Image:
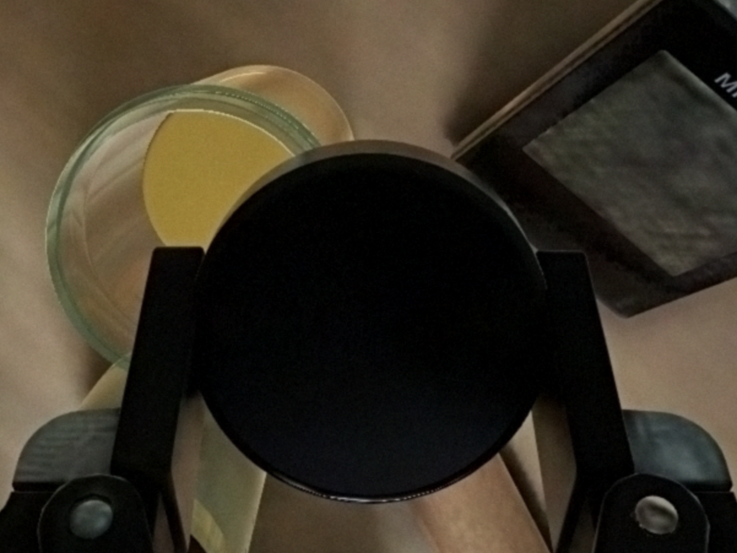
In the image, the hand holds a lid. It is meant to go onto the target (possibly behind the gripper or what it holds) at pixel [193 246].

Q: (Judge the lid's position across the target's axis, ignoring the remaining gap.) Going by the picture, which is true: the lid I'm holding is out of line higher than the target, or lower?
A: lower

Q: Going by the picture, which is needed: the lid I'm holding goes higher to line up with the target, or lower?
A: higher

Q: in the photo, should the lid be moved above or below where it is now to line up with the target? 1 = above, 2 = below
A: 1

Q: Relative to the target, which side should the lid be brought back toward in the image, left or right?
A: Left

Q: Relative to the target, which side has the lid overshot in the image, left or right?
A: Right
